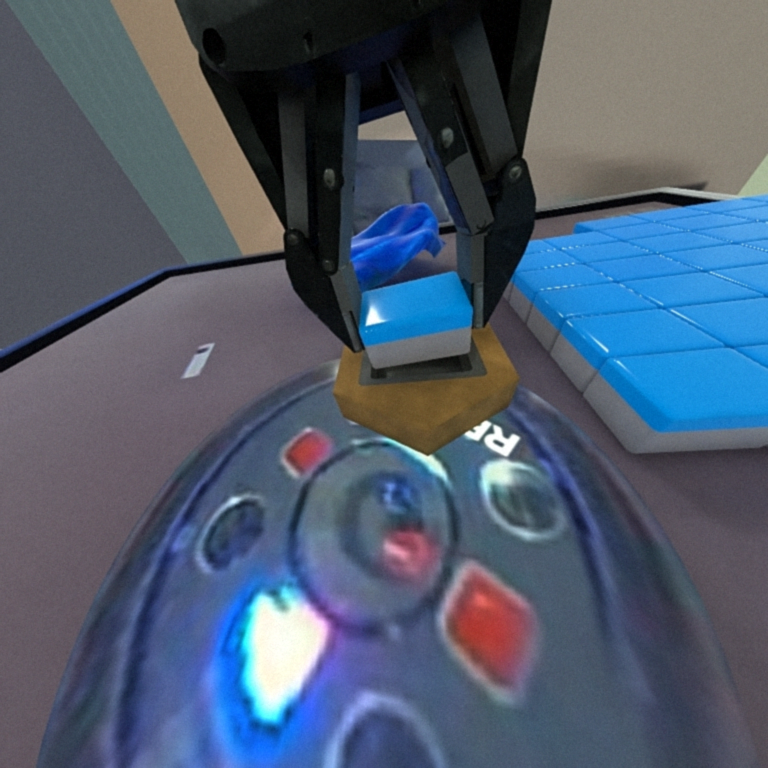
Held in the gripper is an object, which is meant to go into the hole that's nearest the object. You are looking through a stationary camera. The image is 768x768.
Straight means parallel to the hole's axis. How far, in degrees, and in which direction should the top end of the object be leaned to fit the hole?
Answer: 5° to the right
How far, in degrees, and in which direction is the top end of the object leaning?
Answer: 5° to the left
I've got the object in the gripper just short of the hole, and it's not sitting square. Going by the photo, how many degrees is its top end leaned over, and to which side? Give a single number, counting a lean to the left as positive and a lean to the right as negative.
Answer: 5°
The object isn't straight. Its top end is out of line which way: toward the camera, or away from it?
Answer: toward
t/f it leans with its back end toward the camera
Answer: true
